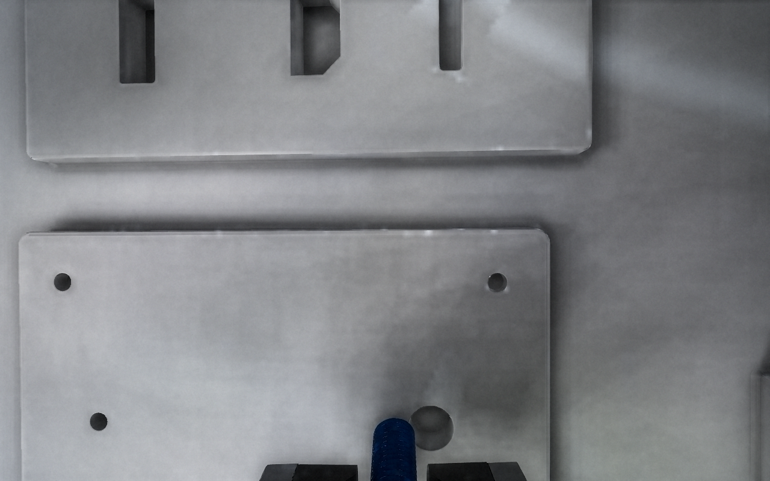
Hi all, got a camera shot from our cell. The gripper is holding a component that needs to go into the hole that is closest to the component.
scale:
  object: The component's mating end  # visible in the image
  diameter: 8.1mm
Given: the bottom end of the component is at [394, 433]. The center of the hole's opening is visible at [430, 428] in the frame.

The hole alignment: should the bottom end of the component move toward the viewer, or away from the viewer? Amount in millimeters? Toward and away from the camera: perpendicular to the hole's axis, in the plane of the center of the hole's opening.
toward, 0.9 mm
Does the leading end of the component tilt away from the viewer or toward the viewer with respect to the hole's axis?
toward
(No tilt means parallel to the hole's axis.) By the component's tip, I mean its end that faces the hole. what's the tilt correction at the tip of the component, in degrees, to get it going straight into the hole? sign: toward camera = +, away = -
-15°
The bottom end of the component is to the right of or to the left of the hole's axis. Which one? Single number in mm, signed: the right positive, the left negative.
-7.2
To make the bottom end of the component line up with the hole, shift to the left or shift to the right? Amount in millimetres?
right, 7.2 mm
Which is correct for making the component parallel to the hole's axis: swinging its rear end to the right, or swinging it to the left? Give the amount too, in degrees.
left, 4°
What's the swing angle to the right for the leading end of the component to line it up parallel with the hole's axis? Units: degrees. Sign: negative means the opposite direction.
4
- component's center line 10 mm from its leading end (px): [393, 469]
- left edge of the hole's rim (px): [408, 426]
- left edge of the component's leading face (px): [373, 433]
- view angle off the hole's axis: 21°
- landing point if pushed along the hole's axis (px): [394, 430]
